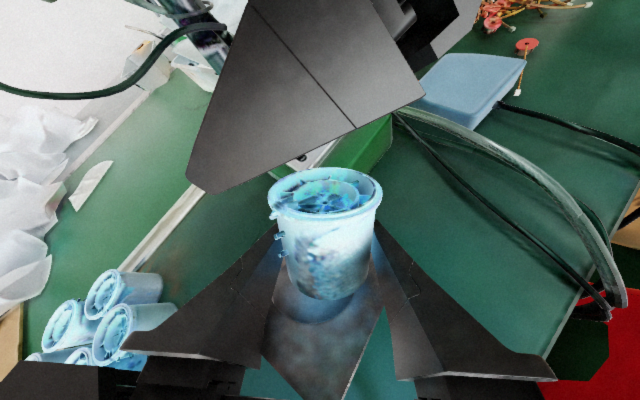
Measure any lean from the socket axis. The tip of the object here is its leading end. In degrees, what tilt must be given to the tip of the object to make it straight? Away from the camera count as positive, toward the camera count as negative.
+11°
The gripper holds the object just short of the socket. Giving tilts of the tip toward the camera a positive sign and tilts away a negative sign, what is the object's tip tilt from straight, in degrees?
+11°
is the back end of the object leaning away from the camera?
yes
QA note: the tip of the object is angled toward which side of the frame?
Right
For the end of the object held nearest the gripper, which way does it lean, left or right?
left
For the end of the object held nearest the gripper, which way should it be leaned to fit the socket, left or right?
right
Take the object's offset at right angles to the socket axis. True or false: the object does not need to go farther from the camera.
True
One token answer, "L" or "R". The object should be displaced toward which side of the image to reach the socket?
L
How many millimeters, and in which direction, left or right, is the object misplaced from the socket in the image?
10.0 mm, right
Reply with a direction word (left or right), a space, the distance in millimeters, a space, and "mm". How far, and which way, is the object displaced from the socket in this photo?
right 10.0 mm
